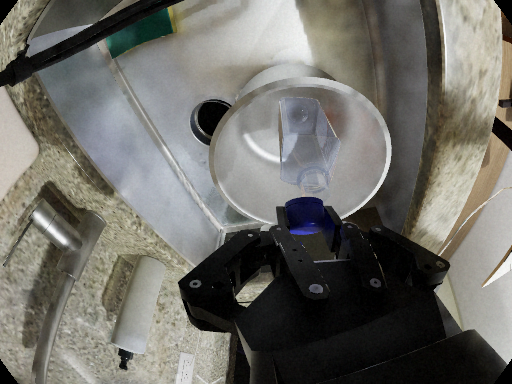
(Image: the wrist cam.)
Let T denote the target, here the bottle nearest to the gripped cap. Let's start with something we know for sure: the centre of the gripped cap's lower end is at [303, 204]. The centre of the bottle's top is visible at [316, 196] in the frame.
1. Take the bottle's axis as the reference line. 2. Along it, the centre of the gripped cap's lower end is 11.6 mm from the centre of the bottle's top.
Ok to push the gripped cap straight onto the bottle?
No. Tilt the gripped cap's tail end 3° right and 21° towards the camera, pivoting on its leading end. Shift the gripped cap 12 mm right and 5 mm away from the camera. Then slide it straight on.
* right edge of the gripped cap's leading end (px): [323, 202]
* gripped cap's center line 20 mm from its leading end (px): [305, 228]
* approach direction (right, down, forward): [0.06, -0.69, 0.72]
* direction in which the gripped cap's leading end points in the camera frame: [0.01, -0.91, 0.42]
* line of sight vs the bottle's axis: 46°
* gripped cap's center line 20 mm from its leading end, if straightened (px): [306, 224]
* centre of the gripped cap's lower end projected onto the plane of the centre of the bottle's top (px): [302, 194]
